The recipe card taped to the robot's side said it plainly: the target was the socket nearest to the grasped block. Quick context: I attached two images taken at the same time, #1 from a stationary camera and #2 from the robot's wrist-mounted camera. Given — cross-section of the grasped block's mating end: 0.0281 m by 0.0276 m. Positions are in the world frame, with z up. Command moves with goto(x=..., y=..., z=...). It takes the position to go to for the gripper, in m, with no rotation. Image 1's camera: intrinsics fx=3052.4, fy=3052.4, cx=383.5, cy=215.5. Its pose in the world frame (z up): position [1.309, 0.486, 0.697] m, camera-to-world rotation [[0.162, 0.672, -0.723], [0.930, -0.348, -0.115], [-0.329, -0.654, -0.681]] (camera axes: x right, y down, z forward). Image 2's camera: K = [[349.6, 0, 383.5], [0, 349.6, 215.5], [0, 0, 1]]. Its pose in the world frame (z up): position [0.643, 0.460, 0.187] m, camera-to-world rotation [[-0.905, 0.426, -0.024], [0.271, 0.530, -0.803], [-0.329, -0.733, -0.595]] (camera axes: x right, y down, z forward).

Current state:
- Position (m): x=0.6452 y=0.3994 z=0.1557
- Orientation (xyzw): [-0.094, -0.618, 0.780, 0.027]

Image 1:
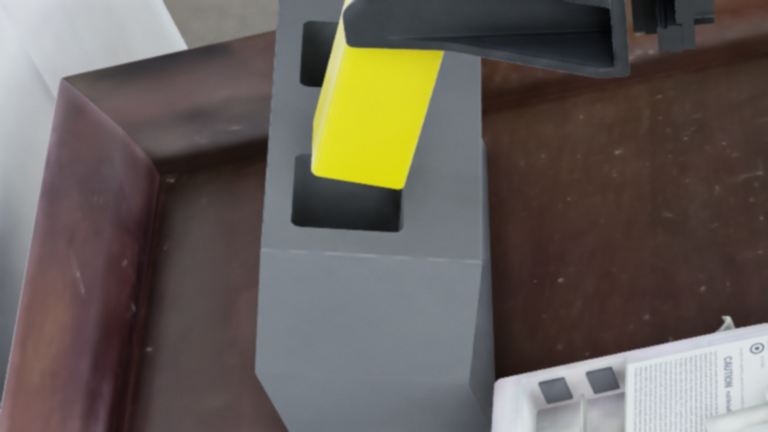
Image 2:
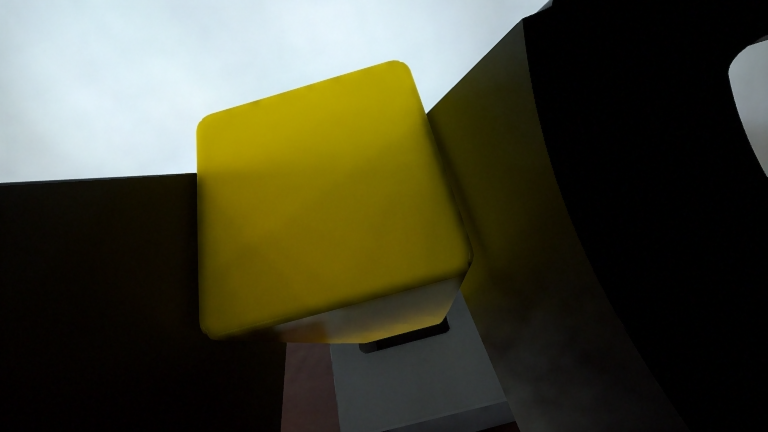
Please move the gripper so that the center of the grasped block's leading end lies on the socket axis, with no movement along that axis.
goto(x=0.6456, y=0.3974, z=0.1565)

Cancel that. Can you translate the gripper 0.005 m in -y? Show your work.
Now at x=0.6452 y=0.3994 z=0.1557
Move by x=0.0000 y=-0.0050 z=0.0000
x: 0.6452 + 0.0000 = 0.6452
y: 0.3994 - 0.0050 = 0.3944
z: 0.1557 + 0.0000 = 0.1557
Final answer: goto(x=0.6452, y=0.3944, z=0.1557)

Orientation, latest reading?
[-0.094, -0.618, 0.780, 0.027]
